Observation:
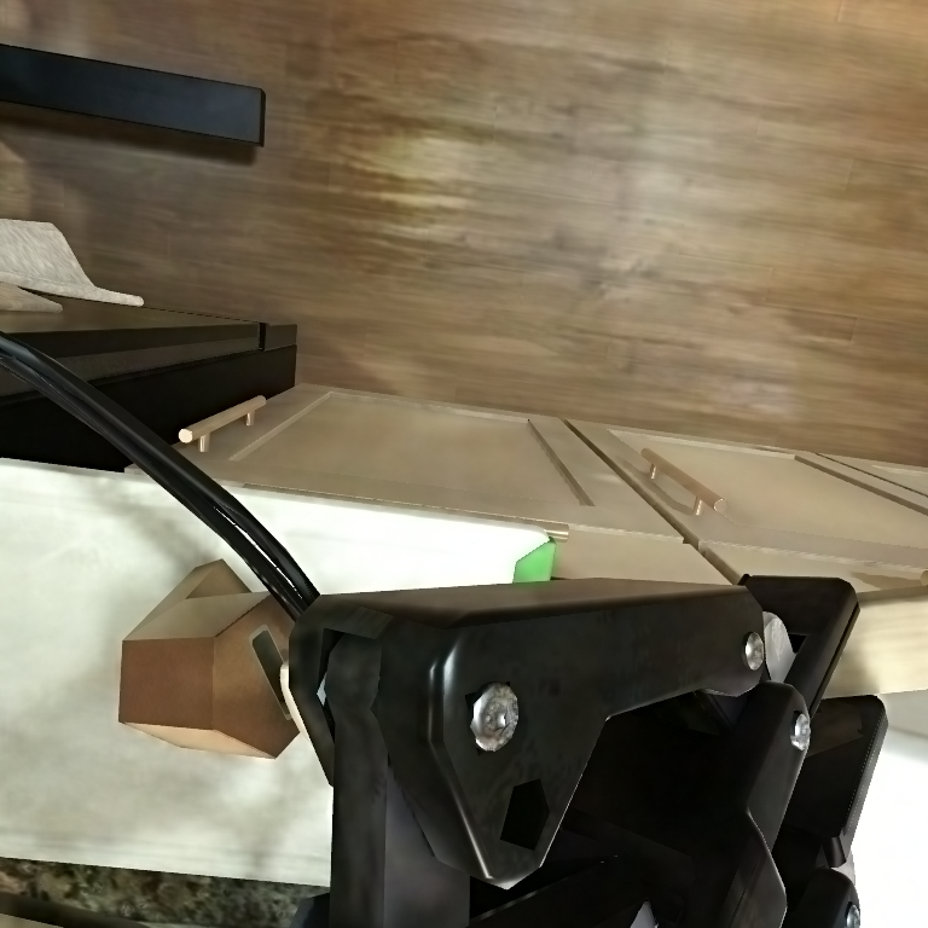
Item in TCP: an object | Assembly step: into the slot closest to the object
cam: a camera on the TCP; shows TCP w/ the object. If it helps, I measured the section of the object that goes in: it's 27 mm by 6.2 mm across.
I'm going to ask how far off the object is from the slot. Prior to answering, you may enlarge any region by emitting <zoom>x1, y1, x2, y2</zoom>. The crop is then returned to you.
<zoom>140, 600, 390, 850</zoom>
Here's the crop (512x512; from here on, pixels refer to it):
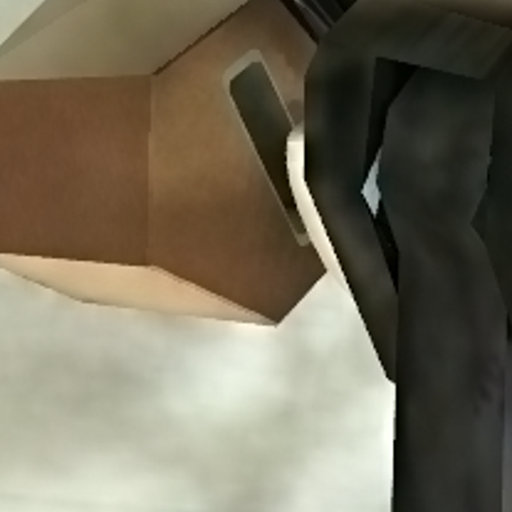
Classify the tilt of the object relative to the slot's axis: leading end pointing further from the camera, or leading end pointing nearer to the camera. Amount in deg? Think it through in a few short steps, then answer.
If it were straight, the object would be seen about 41° from end-on
It's seen about 49° from end-on
Its back end leans 49 - 41 = 8° further from the camera, so its leading end points nearer to the camera
=> 8° nearer
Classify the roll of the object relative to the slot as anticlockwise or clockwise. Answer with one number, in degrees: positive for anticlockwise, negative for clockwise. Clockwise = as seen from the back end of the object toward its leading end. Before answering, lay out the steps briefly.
Across its leading end, its midline runs from (286, 148) to (334, 268)
Matched to the slot, that would run from (283, 151) to (336, 265)
So it's rolled about 4° clockwise
=> -4
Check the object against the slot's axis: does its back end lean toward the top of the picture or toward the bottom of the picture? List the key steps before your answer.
Leading end at (310, 209)
10 mm back along its center line: (365, 203)
If it were straight, that would be at (358, 211)
The difference has a component of 7.9 px toward the top of the picture
At about 7.58 px/mm, that's 7.9 / 7.58 = 1.0 mm
Its back end leans asin(1.0 / 10) = 6° that way, so its leading end points toward the bottom of the picture
=> Up
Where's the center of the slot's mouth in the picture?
(279, 147)
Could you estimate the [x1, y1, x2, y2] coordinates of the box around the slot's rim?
[229, 60, 327, 233]
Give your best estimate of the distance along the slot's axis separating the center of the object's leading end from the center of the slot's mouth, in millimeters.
12.2
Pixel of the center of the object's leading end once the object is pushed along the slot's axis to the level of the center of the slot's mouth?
(256, 206)
